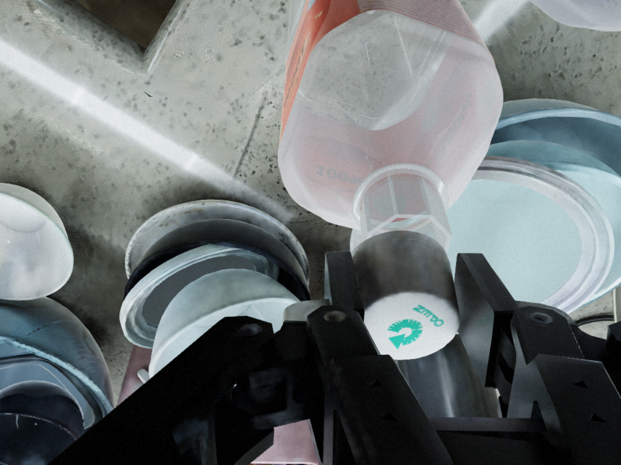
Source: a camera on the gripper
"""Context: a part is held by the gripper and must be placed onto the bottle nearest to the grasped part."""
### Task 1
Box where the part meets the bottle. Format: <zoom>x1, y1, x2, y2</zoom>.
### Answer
<zoom>290, 140, 500, 350</zoom>
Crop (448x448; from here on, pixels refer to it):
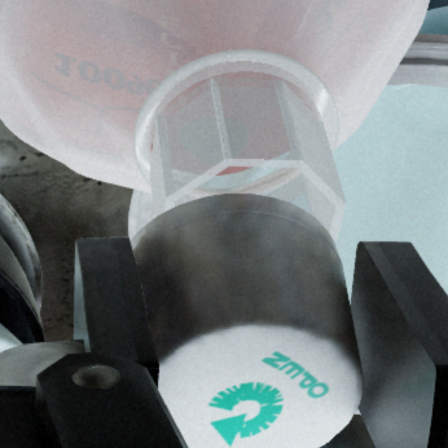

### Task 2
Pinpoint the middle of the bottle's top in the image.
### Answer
[250, 229]

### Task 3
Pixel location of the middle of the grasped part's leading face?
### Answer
[226, 278]

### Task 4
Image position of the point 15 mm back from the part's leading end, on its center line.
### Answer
[238, 354]

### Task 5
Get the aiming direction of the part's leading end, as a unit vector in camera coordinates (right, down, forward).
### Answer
[0.00, -0.64, 0.77]

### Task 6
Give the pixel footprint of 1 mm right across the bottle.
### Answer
6.9

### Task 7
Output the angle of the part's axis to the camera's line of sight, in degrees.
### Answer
44°

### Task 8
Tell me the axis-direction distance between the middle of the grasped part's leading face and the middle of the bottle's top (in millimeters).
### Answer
6 mm

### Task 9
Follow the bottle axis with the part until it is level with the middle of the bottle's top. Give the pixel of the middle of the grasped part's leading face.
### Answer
[221, 252]

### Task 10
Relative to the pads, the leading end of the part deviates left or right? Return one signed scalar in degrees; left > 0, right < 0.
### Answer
0

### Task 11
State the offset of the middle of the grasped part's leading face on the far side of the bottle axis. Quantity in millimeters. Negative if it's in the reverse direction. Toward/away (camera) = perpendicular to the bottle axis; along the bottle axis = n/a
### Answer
4

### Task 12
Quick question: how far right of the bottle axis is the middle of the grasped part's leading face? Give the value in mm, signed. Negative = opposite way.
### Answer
-5

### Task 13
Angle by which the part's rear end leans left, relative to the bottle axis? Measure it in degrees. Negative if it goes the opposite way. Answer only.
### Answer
0
